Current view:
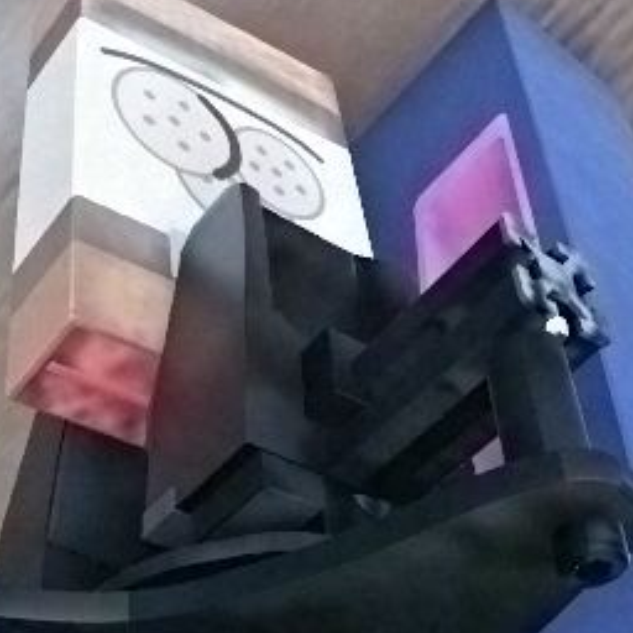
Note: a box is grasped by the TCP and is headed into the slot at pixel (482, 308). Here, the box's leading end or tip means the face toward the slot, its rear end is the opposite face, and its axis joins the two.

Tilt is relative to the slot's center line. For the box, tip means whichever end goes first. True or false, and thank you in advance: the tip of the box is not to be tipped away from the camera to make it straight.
True

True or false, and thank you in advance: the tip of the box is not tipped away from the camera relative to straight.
False
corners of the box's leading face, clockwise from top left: (332, 74), (418, 449), (338, 516), (276, 138)

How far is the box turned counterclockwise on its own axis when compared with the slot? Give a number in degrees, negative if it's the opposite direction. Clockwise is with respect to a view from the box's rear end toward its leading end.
-5

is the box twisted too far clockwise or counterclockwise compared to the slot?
clockwise

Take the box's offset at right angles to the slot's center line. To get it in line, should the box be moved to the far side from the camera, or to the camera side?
To the camera side, 15.0 mm.
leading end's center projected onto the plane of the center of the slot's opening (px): (415, 325)
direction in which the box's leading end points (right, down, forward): [0.82, 0.39, 0.42]
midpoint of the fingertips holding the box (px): (219, 298)
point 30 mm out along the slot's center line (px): (311, 180)
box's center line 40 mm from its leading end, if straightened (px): (108, 102)
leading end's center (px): (336, 268)
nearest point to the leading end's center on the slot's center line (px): (398, 245)

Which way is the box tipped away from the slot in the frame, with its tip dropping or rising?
rising
